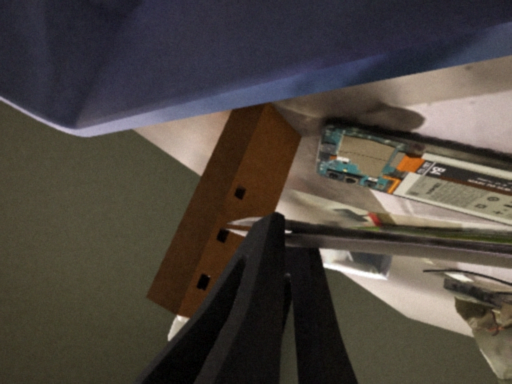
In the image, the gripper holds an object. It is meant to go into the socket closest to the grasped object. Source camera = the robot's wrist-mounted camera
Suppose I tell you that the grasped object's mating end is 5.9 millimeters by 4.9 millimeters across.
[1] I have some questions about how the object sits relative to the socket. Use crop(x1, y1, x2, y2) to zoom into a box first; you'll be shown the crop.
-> crop(200, 190, 300, 290)
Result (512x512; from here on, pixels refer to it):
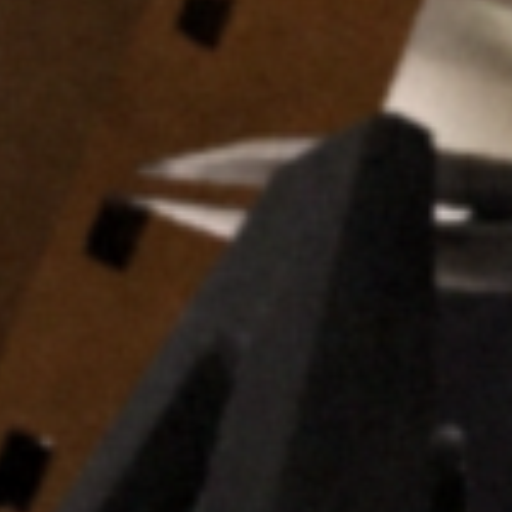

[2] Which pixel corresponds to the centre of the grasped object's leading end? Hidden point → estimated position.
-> (130,183)

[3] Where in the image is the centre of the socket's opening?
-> (116,230)

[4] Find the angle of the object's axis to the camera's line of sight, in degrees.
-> 17 degrees

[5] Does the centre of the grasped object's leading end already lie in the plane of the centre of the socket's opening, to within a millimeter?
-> yes

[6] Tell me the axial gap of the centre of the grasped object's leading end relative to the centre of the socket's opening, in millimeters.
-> 1 mm

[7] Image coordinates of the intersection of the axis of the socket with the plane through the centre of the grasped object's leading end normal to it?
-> (120,231)

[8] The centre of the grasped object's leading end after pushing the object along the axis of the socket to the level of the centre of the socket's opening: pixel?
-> (126,182)

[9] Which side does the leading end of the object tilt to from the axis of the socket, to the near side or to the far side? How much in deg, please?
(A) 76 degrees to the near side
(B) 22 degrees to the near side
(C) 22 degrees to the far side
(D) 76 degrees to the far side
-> C

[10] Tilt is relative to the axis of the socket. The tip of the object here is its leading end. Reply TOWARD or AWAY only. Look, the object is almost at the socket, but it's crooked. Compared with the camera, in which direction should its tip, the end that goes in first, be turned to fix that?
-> TOWARD

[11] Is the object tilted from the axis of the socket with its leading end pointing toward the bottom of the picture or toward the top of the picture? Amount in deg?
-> 0 degrees

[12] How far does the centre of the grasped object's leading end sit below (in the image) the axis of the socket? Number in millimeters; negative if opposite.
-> -5

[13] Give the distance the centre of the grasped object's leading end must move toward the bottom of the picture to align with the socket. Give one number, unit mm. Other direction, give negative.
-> +5
